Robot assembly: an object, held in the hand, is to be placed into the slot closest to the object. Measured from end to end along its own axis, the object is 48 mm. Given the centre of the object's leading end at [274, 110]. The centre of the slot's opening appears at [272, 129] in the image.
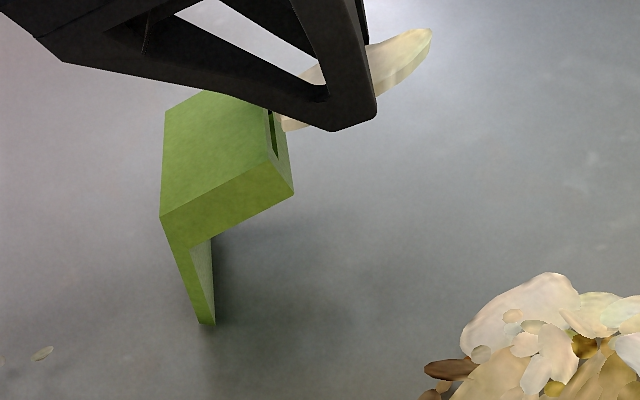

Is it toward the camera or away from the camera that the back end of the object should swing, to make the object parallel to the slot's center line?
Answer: away
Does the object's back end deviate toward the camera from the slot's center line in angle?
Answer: yes
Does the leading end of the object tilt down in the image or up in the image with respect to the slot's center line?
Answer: up
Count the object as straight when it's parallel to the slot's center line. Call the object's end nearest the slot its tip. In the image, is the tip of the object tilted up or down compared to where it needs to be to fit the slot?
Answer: up
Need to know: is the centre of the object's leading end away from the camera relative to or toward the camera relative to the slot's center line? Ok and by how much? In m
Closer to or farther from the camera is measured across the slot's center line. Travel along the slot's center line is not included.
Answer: away, 0.0042 m
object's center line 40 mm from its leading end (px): [404, 53]
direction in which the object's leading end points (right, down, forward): [-0.86, 0.33, 0.38]
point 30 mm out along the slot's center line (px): [369, 77]
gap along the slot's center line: 0.0020 m
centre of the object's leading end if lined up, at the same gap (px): [278, 125]
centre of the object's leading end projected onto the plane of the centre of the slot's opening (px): [268, 114]
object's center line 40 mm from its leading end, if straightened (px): [403, 40]
